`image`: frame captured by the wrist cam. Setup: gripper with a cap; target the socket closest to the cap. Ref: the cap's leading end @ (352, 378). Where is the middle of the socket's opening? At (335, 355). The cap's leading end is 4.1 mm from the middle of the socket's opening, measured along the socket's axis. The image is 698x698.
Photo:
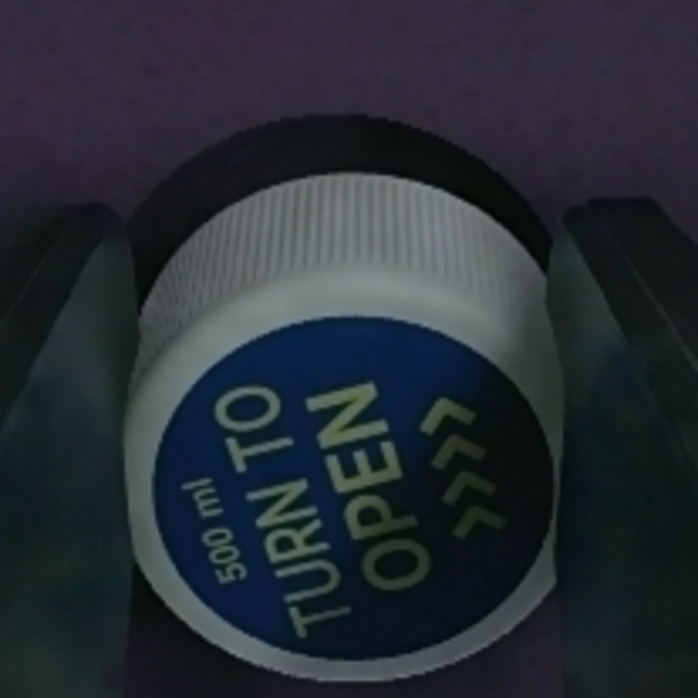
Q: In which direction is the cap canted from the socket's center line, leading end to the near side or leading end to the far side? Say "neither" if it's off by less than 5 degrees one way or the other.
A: near side

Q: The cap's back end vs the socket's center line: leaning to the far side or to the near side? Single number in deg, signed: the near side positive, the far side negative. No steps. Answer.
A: -6

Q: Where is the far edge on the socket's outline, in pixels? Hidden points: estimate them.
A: (332, 572)

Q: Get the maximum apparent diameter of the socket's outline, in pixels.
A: 486

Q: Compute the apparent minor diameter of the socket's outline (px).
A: 455

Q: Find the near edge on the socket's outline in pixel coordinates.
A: (339, 114)

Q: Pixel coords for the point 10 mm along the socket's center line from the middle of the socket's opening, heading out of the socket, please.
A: (334, 407)

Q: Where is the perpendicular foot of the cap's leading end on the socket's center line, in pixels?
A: (335, 375)

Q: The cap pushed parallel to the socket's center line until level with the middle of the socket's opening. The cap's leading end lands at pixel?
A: (352, 358)

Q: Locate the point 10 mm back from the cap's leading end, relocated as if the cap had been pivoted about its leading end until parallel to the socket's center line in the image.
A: (351, 435)
